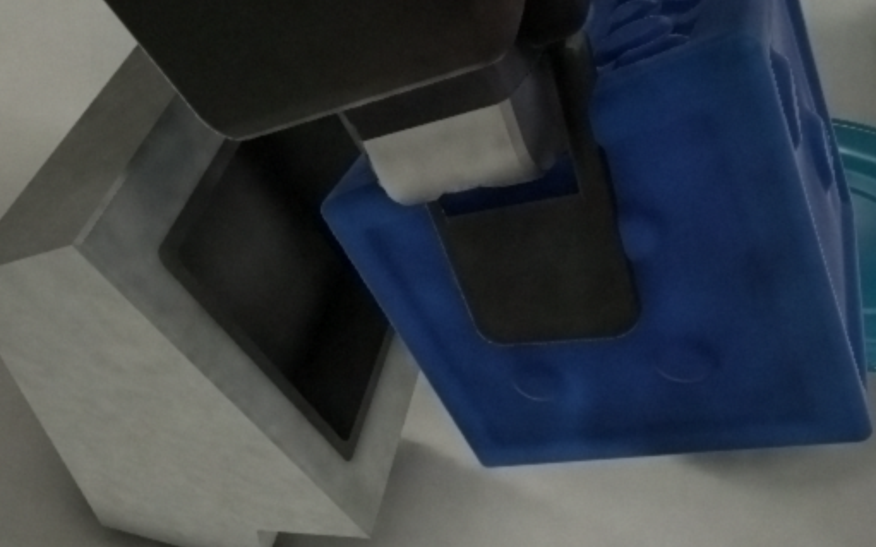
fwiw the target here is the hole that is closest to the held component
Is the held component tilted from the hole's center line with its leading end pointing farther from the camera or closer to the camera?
Farther
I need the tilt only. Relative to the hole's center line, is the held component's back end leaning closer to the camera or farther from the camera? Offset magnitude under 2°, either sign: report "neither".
Closer
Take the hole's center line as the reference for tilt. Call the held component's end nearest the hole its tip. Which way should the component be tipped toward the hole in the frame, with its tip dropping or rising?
rising
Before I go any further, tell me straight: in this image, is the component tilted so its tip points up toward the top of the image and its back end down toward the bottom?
No
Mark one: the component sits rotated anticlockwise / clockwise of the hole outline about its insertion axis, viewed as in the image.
clockwise
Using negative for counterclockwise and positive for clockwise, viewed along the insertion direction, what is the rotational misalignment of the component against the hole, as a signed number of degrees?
+10.9°
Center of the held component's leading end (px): (457, 255)
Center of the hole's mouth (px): (320, 253)
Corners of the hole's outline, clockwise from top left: (290, 54), (413, 252), (348, 446), (174, 255)
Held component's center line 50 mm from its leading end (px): (789, 163)
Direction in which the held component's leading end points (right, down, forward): [-0.75, 0.15, 0.65]
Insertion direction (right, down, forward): [-0.80, 0.08, 0.59]
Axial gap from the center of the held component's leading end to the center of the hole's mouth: 28.9 mm
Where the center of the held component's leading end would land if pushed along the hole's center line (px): (324, 279)
